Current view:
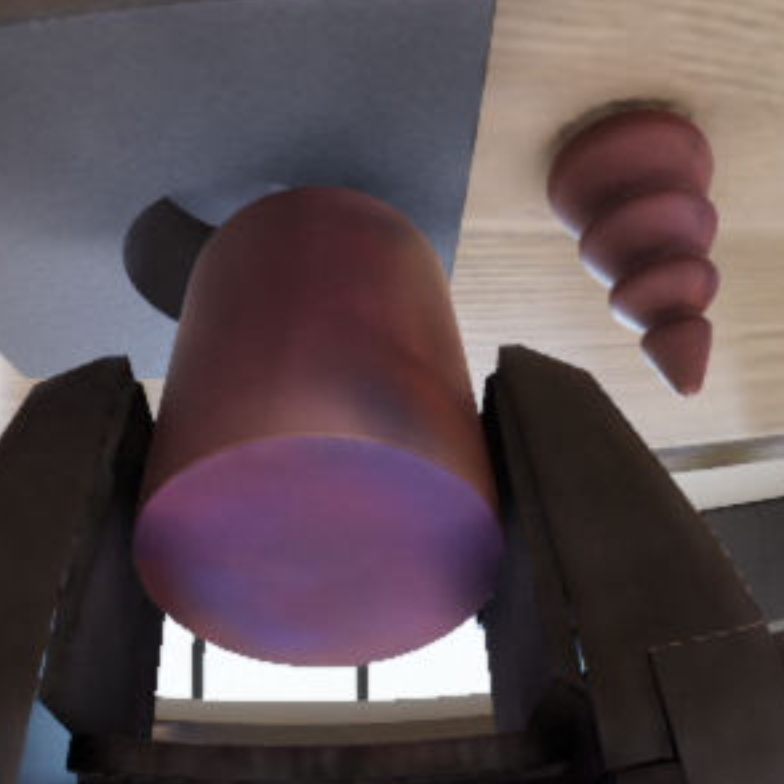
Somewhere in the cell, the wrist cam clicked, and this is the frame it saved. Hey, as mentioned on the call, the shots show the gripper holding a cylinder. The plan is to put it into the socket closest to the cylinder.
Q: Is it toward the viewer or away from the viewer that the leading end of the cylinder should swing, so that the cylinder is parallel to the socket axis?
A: toward

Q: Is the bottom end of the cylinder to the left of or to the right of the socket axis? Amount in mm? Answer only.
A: 10 mm right

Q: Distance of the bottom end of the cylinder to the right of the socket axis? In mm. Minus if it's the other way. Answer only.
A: +10

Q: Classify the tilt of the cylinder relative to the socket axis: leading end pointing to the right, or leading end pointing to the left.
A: right

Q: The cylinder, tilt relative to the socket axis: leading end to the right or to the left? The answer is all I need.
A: right

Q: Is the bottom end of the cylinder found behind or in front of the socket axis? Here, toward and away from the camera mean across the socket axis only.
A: in front

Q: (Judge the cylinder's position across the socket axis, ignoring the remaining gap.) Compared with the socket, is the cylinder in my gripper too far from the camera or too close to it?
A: It's too close to the camera.
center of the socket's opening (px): (250,275)
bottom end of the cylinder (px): (318,320)
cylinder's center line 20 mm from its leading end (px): (317,428)
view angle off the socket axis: 58°
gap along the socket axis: 13 mm
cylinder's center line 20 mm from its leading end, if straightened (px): (320,463)
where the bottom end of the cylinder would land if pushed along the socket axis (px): (317,239)
